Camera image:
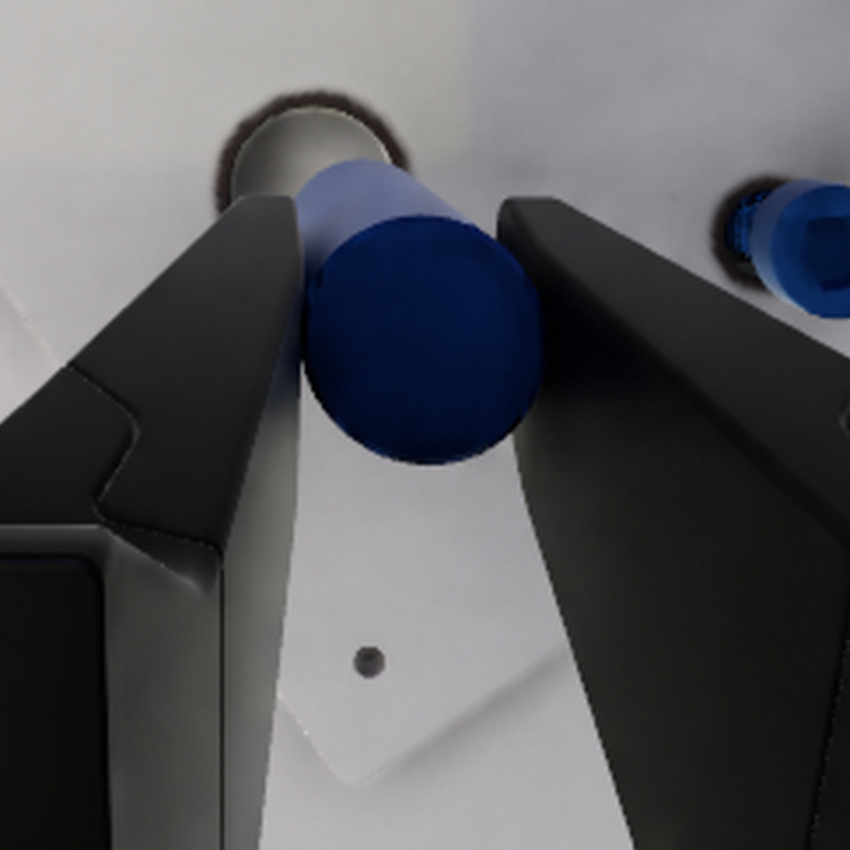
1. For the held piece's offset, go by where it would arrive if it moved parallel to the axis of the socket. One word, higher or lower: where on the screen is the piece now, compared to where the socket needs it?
lower
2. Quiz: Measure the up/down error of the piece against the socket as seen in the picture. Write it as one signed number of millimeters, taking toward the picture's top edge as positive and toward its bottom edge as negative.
-3 mm
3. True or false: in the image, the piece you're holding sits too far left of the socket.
False
